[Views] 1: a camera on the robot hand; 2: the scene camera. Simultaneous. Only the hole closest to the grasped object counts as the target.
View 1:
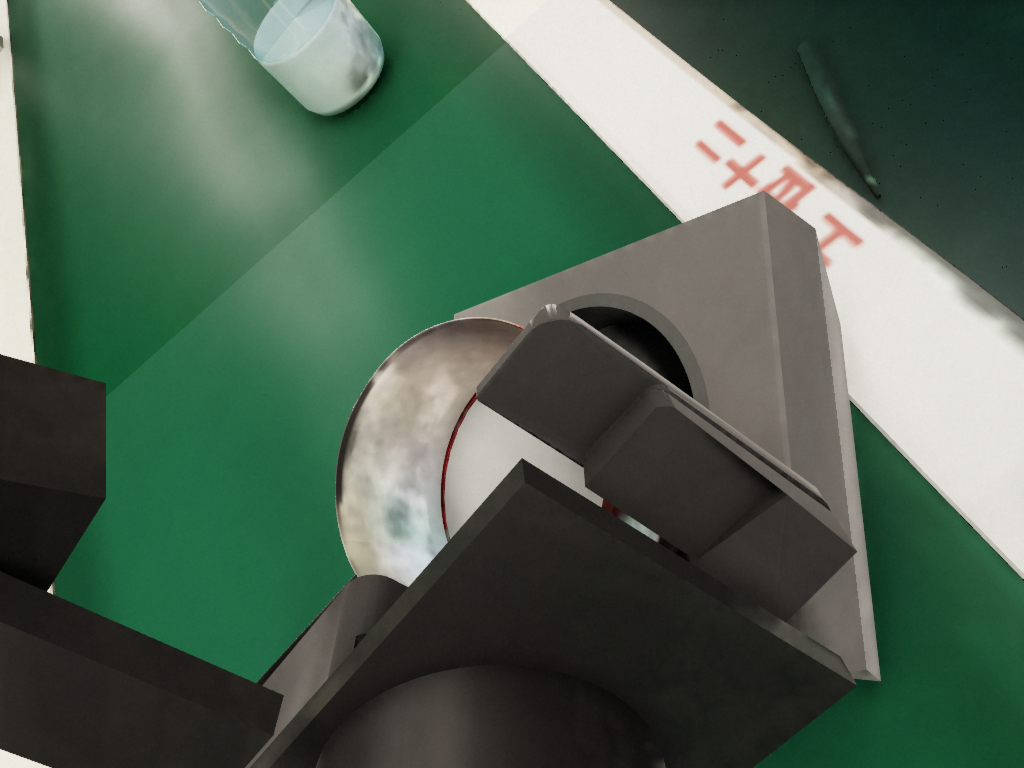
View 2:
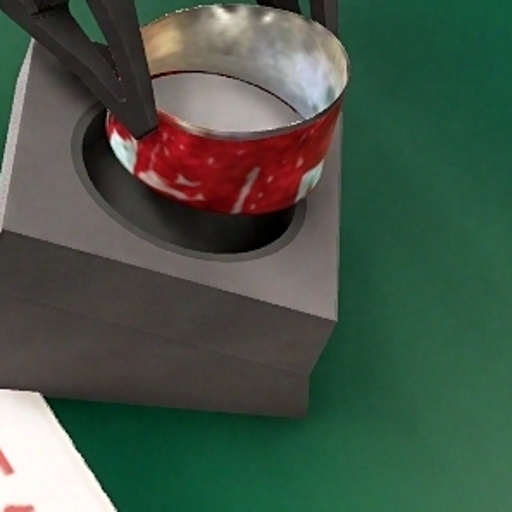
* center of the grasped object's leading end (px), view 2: [214, 142]
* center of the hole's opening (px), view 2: [189, 173]
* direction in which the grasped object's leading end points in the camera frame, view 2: [-0.17, 0.72, 0.68]
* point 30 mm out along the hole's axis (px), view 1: [503, 424]
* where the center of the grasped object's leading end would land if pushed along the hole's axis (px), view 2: [209, 155]
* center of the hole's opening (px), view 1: [574, 439]

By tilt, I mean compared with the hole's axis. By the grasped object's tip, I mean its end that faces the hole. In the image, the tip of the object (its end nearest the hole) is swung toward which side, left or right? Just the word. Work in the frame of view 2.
right

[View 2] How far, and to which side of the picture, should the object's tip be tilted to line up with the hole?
6° to the left
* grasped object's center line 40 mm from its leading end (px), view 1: [450, 469]
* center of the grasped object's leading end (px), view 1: [543, 483]
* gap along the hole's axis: 0.0066 m
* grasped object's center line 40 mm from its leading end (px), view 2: [237, 60]

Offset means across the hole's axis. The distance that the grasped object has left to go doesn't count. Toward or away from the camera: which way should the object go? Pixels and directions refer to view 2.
Toward the camera

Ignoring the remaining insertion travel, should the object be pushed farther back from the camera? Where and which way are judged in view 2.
No.
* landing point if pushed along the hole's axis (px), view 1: [558, 486]
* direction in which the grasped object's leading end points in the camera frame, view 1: [0.64, 0.19, 0.75]

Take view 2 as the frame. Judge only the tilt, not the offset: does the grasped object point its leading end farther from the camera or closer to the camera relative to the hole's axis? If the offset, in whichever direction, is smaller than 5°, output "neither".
neither
